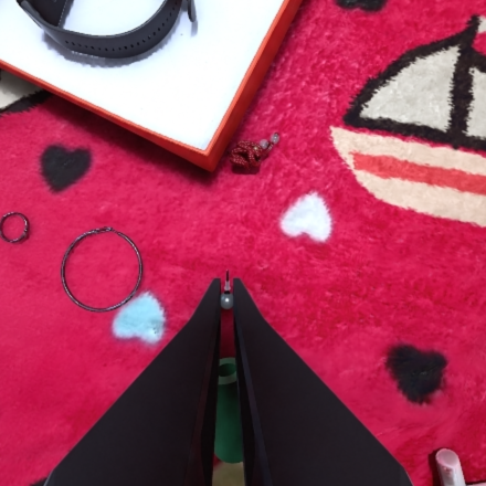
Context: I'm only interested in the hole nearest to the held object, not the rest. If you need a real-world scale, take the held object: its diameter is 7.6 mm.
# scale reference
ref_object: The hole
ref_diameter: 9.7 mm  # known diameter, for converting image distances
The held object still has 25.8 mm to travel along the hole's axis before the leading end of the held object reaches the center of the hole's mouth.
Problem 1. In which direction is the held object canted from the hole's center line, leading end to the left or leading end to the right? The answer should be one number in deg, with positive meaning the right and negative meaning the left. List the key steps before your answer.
Leading end at (226, 308)
10 mm back along its center line: (227, 287)
If it were straight, that would be at (223, 285)
The difference has a component of 3.2 px to the right
At about 2.22 px/mm, that's 3.2 / 2.22 = 1.4 mm
Its tail end leans asin(1.4 / 10) = 8° that way, so its leading end points to the left
Final answer: -8
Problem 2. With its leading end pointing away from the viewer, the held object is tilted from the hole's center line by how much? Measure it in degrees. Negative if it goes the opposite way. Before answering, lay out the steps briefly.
If it were straight, the held object would be seen about 73° from end-on
It's seen about 59° from end-on
Its tail end leans 73 - 59 = 14° toward the viewer, so its leading end points away from the viewer
Final answer: +14
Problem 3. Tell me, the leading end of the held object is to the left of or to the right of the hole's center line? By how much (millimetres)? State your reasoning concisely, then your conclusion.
Leading end at (226, 308), hole at (226, 369)
Gap along the axis ≈ 25.8 mm
Pushed straight in, it lands at (235, 367)
Its miss has a component of 9.3 px to the right
Scale that way ≈ 2.27 px/mm
Offset = 9.3 / 2.27 = 4.1 mm
Final answer: Right, 4.1 mm
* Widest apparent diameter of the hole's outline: 22 px
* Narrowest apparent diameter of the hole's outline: 13 px
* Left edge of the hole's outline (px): (215, 371)
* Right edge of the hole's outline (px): (237, 367)
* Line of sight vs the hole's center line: 61 deg
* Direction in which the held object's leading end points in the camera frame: [-0.02, 0.99, 0.15]
